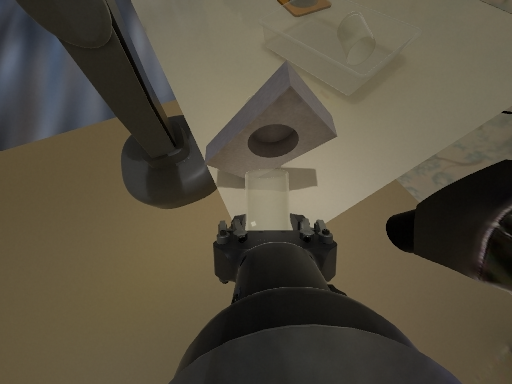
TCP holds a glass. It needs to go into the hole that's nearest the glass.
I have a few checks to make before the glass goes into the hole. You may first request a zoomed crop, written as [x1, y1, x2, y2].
[210, 80, 390, 260]
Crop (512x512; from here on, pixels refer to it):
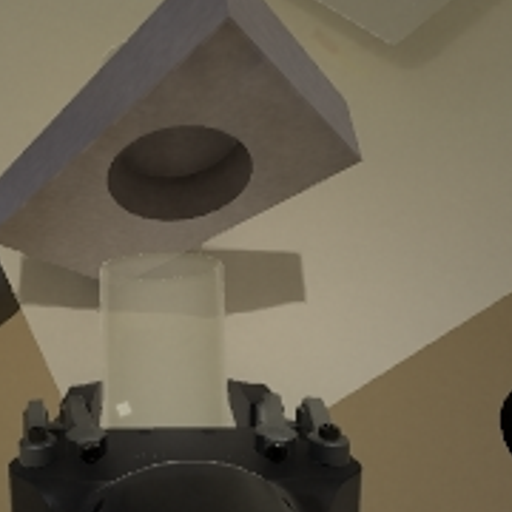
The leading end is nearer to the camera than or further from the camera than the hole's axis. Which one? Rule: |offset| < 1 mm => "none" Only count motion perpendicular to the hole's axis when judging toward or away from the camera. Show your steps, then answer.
Leading end at (160, 267), hole at (178, 180)
Gap along the axis ≈ 26.5 mm
Pushed straight in, it lands at (157, 223)
Its miss has a component of 40.8 px further from the camera
Scale that way ≈ 1.19 px/mm
Offset = 40.8 / 1.19 = 34.3 mm
Answer: further
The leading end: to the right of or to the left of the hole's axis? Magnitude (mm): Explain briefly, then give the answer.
Leading end at (160, 267), hole at (178, 180)
Gap along the axis ≈ 26.5 mm
Pushed straight in, it lands at (157, 223)
Its miss has a component of 23.8 px to the left
Scale that way ≈ 2.01 px/mm
Offset = 23.8 / 2.01 = 11.8 mm
Answer: left, 11.8 mm
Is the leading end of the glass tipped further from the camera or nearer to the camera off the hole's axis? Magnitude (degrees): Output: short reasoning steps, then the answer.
If it were straight, the glass would be seen about 63° from end-on
It's seen about 77° from end-on
Its back end leans 77 - 63 = 14° further from the camera, so its leading end points nearer to the camera
Answer: nearer, 14°
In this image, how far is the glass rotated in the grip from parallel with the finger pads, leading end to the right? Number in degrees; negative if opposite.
-1
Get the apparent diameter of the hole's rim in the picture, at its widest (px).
147 px
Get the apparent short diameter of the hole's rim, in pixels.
93 px
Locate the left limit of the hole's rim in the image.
(107, 187)
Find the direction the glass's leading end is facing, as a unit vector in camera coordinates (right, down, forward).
[-0.02, -0.99, 0.11]
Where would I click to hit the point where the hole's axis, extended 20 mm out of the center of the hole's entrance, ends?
(181, 217)
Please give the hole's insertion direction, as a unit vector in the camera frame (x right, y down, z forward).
[-0.03, -0.93, 0.36]
